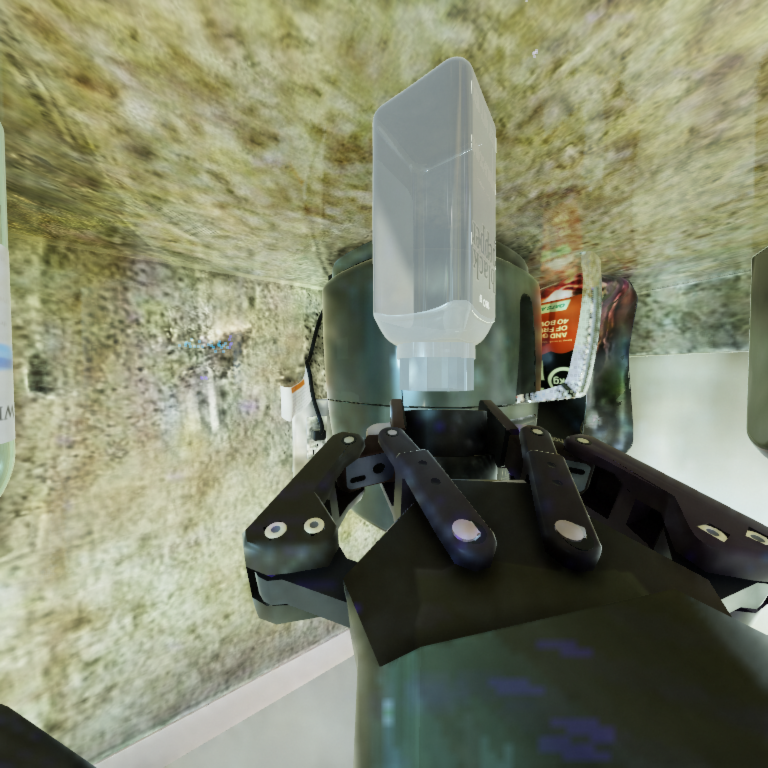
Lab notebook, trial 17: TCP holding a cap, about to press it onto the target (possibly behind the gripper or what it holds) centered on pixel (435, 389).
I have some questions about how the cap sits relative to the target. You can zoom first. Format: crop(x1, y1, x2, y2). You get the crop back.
crop(390, 370, 540, 520)
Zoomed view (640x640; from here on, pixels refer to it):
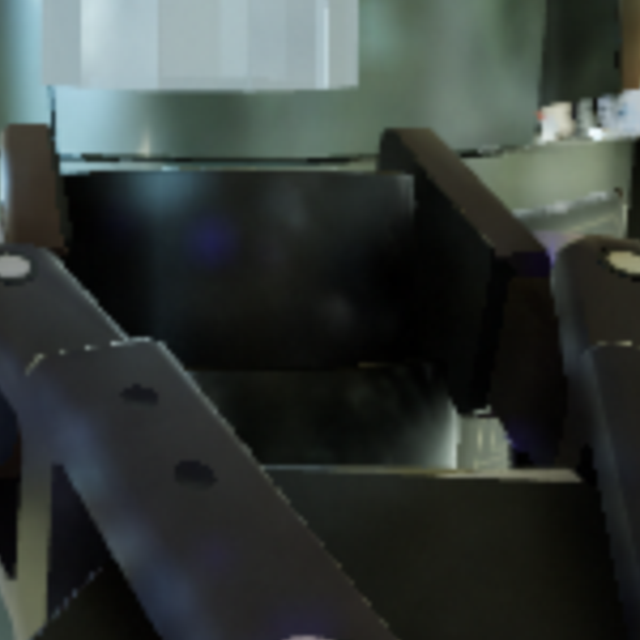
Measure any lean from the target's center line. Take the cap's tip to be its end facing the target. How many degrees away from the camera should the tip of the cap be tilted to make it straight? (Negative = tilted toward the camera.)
-10°
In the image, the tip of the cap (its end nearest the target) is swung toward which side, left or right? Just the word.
left
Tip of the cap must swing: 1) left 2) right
2
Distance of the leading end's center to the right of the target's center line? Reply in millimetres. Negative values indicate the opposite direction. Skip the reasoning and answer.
4
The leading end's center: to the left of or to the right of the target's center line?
Right
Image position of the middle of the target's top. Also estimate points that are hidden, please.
[193, 83]
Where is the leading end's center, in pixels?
[224, 174]
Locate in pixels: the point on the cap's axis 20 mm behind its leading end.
[229, 329]
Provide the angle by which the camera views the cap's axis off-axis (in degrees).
87
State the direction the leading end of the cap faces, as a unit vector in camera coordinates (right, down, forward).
[0.00, -0.99, 0.15]
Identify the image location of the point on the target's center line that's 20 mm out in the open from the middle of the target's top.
[193, 233]
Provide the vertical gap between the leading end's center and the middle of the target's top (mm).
12
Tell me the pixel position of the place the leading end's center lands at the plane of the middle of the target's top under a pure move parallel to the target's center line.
[225, 83]
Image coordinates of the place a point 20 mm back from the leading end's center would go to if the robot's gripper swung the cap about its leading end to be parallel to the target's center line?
[224, 325]
